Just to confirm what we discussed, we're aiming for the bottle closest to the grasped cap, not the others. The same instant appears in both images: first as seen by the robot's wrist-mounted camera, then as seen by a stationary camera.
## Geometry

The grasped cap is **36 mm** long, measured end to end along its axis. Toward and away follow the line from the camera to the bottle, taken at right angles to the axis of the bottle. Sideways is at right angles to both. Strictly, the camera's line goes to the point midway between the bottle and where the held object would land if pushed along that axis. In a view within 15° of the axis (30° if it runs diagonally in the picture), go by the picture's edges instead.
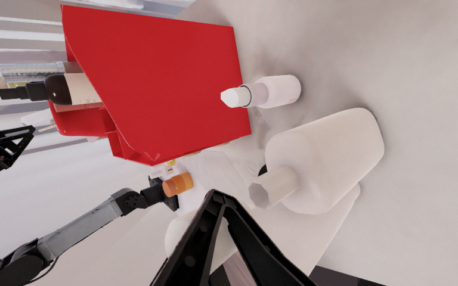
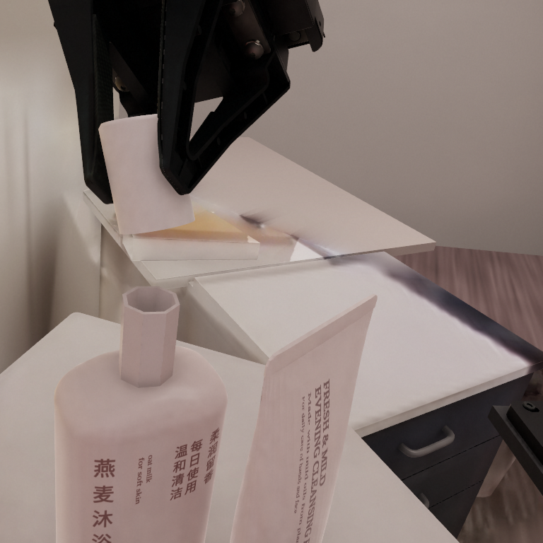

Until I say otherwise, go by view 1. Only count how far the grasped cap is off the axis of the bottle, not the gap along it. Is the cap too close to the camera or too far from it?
Too close
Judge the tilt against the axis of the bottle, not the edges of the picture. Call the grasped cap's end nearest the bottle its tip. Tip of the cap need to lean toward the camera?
Yes
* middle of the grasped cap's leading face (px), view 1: (232, 219)
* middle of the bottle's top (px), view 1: (258, 195)
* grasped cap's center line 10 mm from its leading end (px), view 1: (222, 226)
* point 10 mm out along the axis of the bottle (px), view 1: (247, 202)
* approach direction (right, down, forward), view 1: [0.75, -0.25, 0.61]
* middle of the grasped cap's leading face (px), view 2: (157, 226)
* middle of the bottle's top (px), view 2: (151, 299)
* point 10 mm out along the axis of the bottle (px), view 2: (153, 275)
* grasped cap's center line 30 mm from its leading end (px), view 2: (140, 138)
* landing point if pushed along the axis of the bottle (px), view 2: (152, 292)
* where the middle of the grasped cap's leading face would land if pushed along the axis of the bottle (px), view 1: (264, 199)
